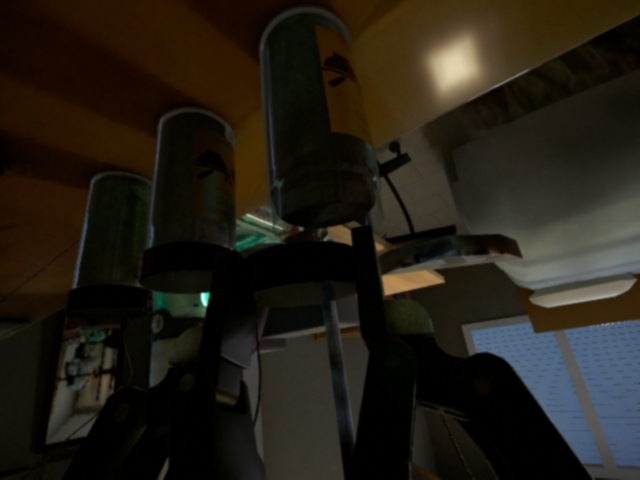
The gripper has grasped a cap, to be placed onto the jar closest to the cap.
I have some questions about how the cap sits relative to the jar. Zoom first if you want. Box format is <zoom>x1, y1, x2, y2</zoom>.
<zoom>200, 160, 440, 400</zoom>
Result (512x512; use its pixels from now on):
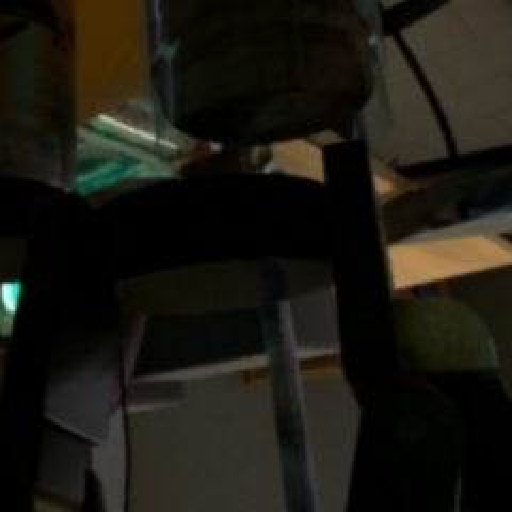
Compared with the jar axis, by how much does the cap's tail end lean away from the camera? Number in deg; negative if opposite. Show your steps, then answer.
Leading end at [216, 217]
10 mm back along its center line: [221, 273]
If it were straight, that would be at [221, 272]
The difference has a component of 0.2 px away from the camera
At about 1.37 px/mm, that's 0.2 / 1.37 = 0.1 mm
Its tail end leans asin(0.1 / 10) = 1° that way, so its leading end points towards the camera
Answer: +1
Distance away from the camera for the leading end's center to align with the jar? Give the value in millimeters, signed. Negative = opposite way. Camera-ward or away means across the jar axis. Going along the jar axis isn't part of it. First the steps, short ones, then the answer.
Leading end at [216, 217], jar at [269, 101]
Gap along the axis ≈ 16.1 mm
Pushed straight on, it lands at [208, 135]
Its miss has a component of 26.9 px away from the camera
Scale that way ≈ 2.48 px/mm
Offset = 26.9 / 2.48 = 10.8 mm
Answer: -10.8
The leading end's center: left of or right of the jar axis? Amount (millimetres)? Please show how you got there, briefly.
Leading end at [216, 217], jar at [269, 101]
Gap along the axis ≈ 16.1 mm
Pushed straight on, it lands at [208, 135]
Its miss has a component of 63.5 px left
Scale that way ≈ 5.61 px/mm
Offset = 63.5 / 5.61 = 11.3 mm
Answer: Left, 11.3 mm
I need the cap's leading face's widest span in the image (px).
256 px
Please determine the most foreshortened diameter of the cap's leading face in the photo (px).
76 px
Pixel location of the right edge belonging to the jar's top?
[375, 89]
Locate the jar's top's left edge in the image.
[161, 113]
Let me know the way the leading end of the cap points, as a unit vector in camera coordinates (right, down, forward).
[-0.11, -0.93, 0.35]
